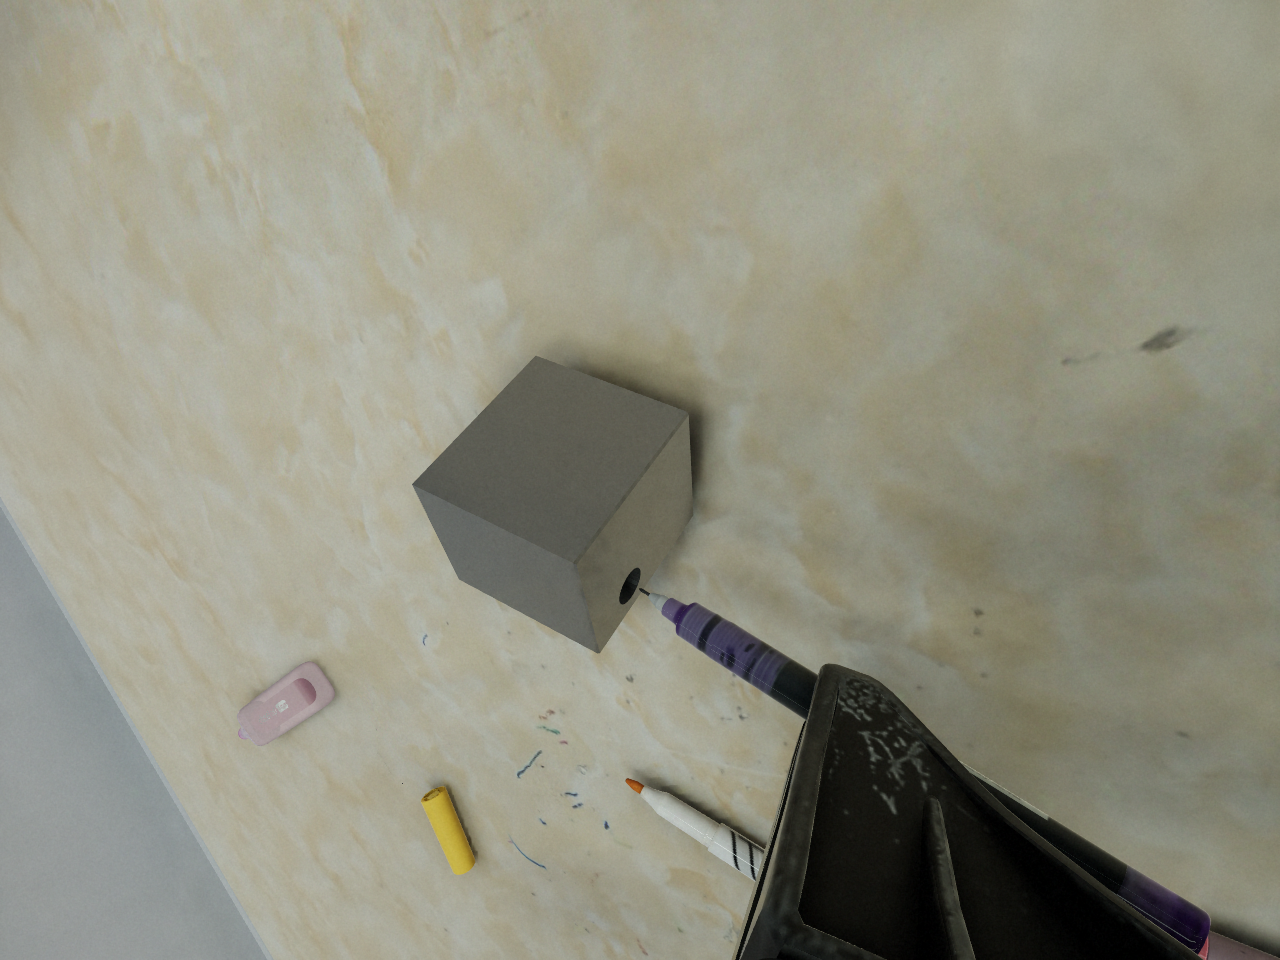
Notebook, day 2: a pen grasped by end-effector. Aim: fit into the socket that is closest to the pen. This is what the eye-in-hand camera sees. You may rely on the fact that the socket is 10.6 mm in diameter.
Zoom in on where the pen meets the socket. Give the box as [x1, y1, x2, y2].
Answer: [540, 470, 780, 710]
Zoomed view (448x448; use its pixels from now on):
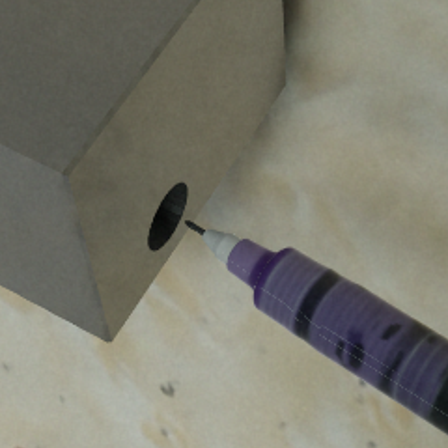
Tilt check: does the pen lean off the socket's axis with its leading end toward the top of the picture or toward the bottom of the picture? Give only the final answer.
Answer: up
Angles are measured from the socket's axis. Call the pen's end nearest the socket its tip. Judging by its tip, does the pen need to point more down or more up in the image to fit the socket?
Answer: down
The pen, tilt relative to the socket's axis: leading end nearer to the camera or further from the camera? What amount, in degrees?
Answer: 6° further
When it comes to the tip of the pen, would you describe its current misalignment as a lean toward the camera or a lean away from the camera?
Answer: Away
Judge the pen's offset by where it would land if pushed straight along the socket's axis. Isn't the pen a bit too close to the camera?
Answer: Yes
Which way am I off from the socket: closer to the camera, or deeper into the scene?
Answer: Closer to the camera.
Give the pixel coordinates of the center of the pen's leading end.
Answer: [185, 221]
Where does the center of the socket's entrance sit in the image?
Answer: [168, 216]
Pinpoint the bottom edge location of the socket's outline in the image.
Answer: [151, 251]
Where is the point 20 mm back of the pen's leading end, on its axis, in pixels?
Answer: [306, 297]
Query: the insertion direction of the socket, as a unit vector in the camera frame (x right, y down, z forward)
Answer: [-0.85, -0.36, 0.38]
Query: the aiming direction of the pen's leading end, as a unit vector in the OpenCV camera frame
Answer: [-0.77, -0.41, 0.49]
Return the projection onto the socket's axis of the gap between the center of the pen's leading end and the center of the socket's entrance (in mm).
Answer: 6
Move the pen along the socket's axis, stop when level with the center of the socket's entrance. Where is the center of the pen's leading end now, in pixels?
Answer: [150, 204]
